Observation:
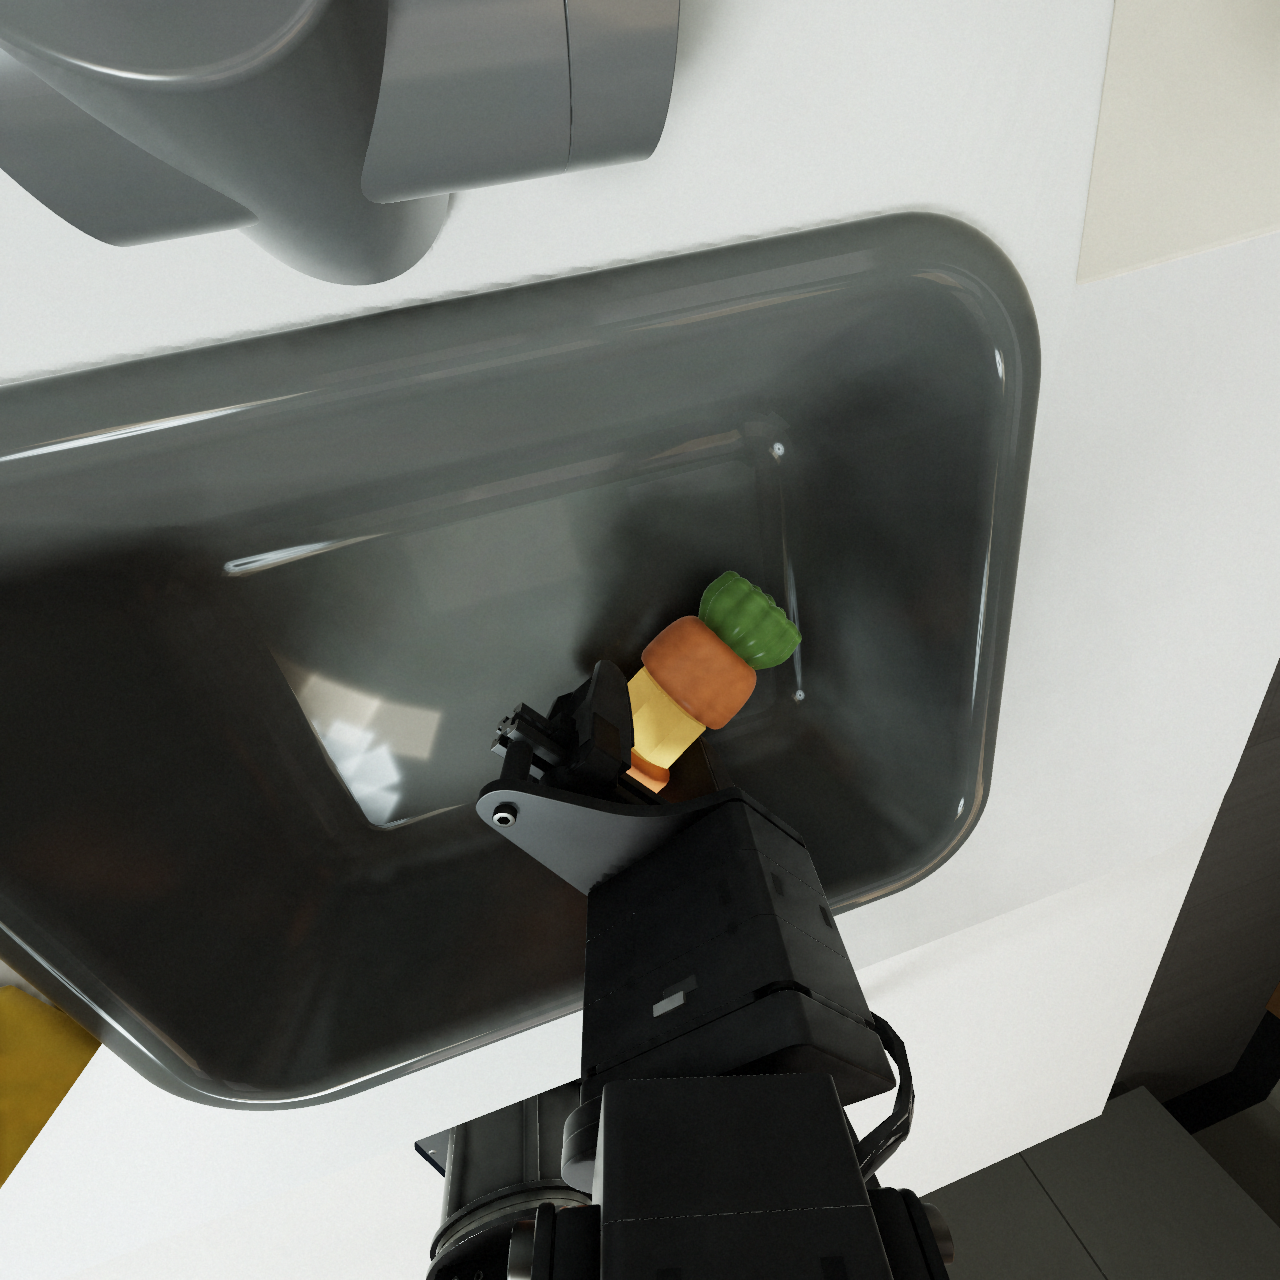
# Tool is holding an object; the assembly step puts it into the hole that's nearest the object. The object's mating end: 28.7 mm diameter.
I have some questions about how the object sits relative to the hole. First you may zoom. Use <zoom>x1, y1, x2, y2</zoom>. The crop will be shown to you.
<zoom>620, 650, 730, 760</zoom>
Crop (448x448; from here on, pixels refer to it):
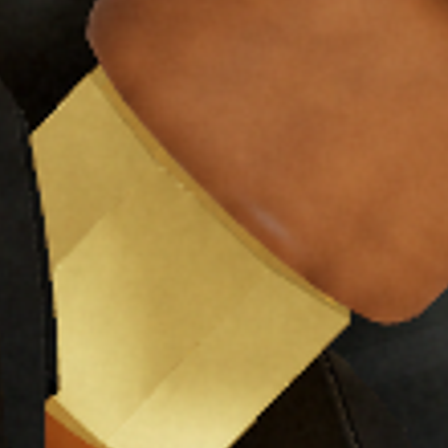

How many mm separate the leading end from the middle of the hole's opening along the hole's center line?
2 mm

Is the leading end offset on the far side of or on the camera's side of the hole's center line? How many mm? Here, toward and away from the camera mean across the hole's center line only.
2 mm to the far side

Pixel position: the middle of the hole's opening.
[235, 175]

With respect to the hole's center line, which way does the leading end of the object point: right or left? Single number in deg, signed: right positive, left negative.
-1

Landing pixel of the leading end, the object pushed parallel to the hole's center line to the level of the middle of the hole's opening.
[236, 170]

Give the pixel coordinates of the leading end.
[222, 184]

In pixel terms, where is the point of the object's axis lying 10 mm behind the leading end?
[141, 270]

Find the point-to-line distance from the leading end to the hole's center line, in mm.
2
